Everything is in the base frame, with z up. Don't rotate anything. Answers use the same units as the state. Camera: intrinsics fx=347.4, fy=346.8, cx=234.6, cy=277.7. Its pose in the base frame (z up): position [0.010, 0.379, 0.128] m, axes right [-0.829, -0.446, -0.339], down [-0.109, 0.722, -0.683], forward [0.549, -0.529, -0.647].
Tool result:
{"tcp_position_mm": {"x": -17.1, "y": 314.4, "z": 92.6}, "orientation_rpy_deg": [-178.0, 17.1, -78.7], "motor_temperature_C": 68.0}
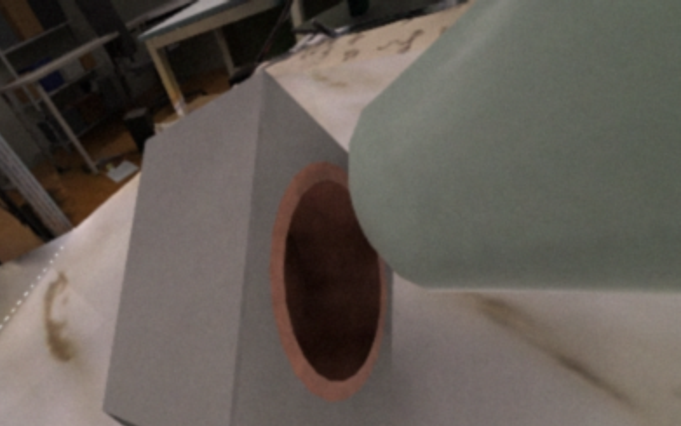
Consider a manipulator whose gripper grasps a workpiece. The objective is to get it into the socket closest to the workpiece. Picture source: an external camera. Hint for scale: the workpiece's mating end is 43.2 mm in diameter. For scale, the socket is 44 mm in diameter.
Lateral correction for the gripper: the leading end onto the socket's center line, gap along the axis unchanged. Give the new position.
{"x": -20.4, "y": 317.8, "z": 79.3}

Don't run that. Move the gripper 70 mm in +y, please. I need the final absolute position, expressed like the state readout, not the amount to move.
{"x": -17.1, "y": 384.4, "z": 92.6}
